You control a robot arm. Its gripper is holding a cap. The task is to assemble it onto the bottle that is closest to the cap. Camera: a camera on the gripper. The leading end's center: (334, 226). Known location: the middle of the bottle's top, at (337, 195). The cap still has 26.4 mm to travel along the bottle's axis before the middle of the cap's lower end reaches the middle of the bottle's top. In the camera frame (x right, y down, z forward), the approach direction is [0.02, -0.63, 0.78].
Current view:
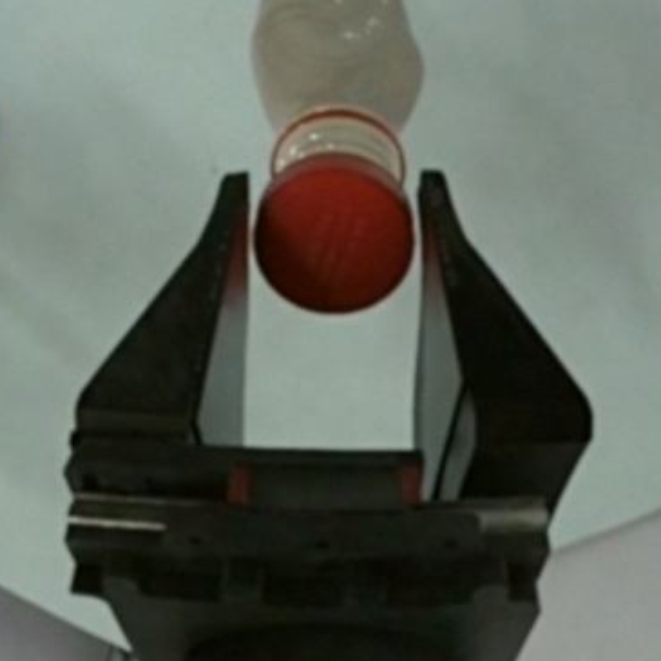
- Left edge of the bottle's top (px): (276, 194)
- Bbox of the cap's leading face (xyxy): [254, 150, 414, 295]
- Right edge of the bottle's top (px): (398, 196)
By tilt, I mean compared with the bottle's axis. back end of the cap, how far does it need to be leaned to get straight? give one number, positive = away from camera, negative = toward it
+13.5°
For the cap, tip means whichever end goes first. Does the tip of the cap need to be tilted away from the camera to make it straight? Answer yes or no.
no
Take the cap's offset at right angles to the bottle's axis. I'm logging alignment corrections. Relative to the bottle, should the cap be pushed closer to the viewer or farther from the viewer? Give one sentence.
It should be pushed farther from the viewer.
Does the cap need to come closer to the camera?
No.
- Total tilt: 13.5°
